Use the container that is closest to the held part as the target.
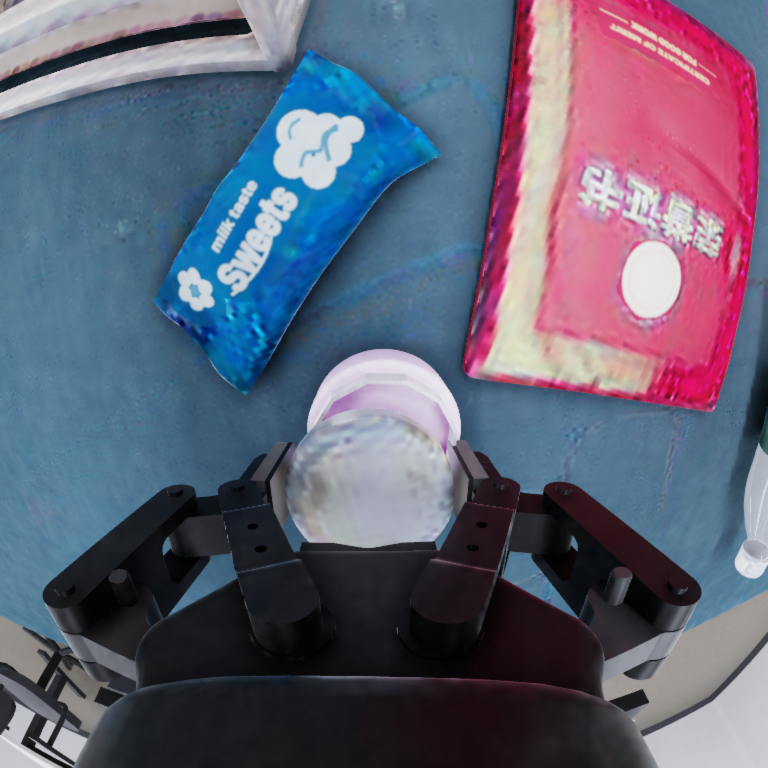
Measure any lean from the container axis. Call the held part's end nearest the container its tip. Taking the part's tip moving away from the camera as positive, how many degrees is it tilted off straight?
6°
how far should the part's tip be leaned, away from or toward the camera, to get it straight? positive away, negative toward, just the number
-6°
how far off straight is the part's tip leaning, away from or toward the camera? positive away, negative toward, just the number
+6°
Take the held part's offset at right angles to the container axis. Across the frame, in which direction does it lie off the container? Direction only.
left
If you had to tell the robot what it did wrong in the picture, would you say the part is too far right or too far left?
I'd say it's too far left.
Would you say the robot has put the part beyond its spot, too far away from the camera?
Yes
